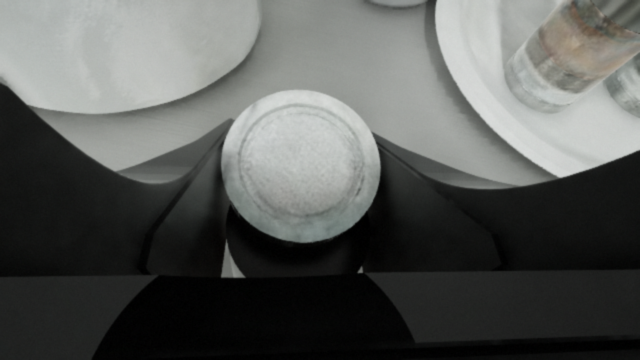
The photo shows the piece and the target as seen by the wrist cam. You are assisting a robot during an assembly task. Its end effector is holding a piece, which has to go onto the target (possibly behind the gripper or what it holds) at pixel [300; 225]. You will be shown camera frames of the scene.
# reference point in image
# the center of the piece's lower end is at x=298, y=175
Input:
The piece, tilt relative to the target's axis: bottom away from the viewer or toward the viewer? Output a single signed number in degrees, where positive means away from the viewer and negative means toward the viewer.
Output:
10
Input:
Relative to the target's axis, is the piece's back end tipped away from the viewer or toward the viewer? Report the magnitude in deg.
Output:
toward, 10°
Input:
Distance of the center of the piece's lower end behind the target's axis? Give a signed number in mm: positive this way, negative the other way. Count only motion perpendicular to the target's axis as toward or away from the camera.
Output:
12.7
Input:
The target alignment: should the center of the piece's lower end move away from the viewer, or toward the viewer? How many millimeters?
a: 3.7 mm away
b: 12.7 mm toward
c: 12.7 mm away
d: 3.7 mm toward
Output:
b
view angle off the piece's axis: 16°
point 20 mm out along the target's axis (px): x=310, y=198
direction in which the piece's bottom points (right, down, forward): [-0.14, 0.25, 0.96]
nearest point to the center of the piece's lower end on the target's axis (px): x=301, y=221
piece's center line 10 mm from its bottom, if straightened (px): x=303, y=159
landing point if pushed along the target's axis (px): x=297, y=180
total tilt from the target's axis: 10°
